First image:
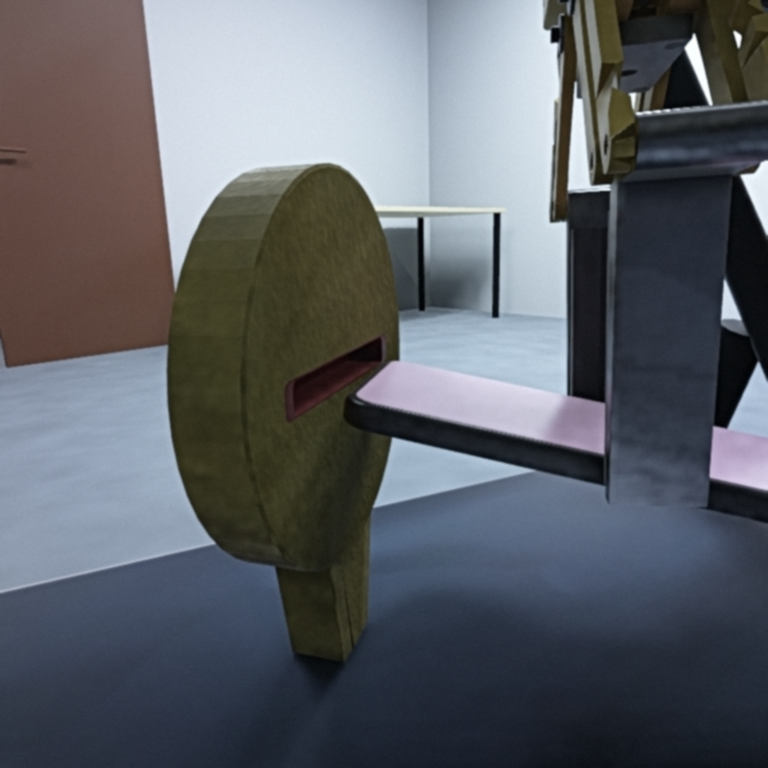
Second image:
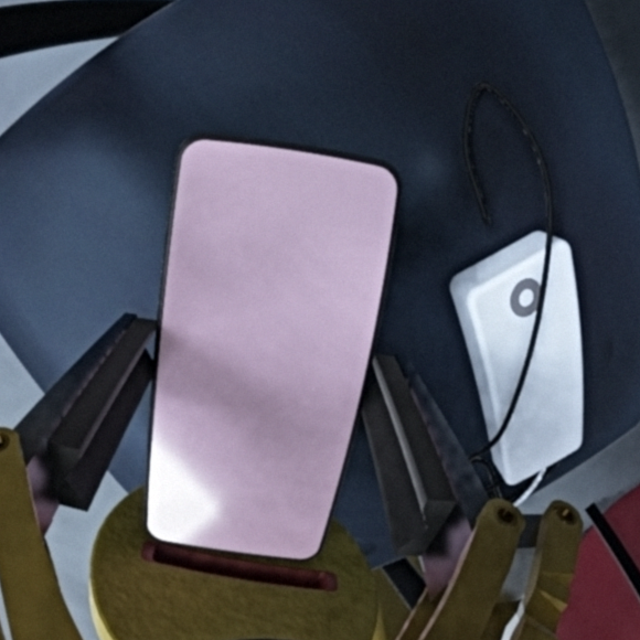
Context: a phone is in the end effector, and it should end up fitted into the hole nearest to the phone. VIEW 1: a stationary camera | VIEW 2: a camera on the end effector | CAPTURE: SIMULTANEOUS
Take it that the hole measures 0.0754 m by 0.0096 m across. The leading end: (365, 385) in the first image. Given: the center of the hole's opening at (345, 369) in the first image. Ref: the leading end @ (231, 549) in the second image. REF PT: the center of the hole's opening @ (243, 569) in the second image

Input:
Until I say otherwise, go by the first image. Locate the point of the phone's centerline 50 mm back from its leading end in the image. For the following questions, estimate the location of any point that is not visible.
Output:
(517, 418)
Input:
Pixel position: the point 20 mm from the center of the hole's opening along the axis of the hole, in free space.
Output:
(406, 372)
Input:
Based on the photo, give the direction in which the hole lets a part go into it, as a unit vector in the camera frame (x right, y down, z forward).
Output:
[-0.95, -0.04, 0.30]
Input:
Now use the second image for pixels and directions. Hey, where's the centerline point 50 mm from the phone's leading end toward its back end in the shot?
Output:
(249, 446)
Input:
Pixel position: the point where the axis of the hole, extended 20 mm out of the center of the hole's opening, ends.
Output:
(256, 541)
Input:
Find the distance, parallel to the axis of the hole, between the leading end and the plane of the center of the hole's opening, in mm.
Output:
4.1 mm
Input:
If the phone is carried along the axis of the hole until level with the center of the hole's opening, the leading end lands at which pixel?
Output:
(229, 554)
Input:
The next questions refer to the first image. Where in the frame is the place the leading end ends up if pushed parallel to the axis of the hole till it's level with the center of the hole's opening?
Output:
(353, 385)
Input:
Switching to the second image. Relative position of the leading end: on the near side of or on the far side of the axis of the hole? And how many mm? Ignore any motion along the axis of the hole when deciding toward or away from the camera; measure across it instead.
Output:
Far side, 4.6 mm
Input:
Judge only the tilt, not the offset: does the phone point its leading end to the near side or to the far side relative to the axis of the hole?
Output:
Near side
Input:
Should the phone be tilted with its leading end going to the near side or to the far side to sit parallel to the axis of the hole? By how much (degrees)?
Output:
Far side, 9°
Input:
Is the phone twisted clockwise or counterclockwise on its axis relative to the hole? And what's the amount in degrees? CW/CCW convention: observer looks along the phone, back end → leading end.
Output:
Clockwise, 3°
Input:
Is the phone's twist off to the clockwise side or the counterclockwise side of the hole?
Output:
clockwise
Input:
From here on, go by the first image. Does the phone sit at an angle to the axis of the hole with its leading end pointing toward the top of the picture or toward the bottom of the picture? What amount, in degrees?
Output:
Up, 9°
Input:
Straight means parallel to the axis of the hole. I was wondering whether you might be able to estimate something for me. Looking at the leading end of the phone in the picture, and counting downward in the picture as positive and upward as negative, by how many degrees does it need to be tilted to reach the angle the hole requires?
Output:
+9°
